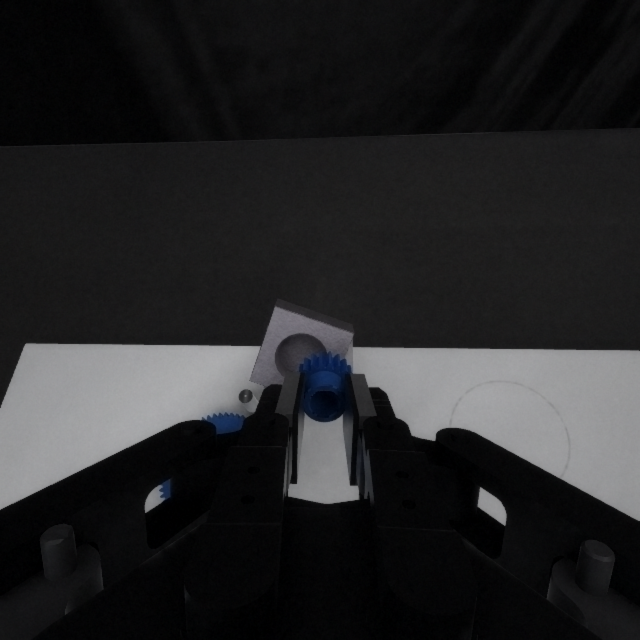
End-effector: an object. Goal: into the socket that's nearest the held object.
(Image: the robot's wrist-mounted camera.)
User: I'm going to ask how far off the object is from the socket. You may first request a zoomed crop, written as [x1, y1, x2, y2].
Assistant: [220, 270, 400, 450]
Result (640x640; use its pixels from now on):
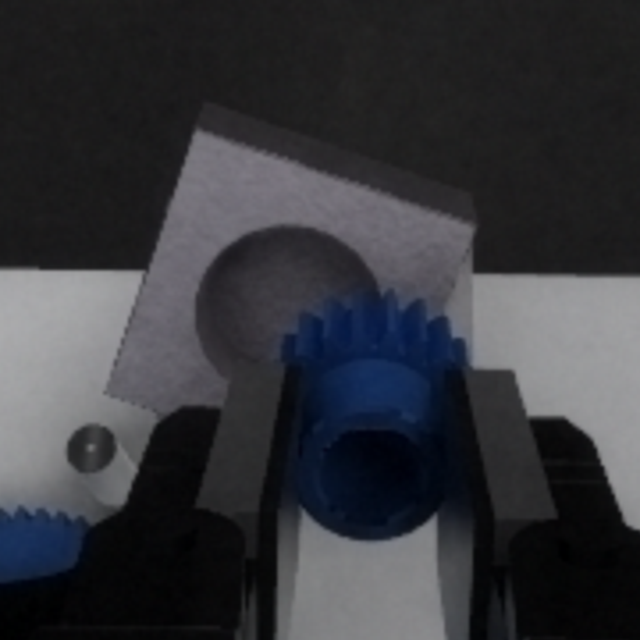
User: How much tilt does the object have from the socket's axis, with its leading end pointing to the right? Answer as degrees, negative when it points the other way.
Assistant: 0
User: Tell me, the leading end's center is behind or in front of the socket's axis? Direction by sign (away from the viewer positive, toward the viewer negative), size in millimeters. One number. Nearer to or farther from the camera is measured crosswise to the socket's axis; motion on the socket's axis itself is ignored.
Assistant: -0.8
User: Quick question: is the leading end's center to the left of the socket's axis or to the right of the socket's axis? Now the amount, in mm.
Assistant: right, 10.1 mm
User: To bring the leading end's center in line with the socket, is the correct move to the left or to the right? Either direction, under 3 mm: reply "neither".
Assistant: left
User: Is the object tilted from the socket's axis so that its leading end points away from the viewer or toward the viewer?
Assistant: toward
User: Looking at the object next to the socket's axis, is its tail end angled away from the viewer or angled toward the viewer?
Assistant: away
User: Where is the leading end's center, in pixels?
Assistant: (372, 379)
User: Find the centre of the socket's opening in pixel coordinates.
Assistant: (289, 315)
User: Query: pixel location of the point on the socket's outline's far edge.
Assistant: (284, 404)
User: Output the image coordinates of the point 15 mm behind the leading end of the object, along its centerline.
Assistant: (372, 449)
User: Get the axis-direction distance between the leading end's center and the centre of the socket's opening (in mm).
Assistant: 21.7 mm
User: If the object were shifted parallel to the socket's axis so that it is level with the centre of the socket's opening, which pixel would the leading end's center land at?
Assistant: (370, 313)
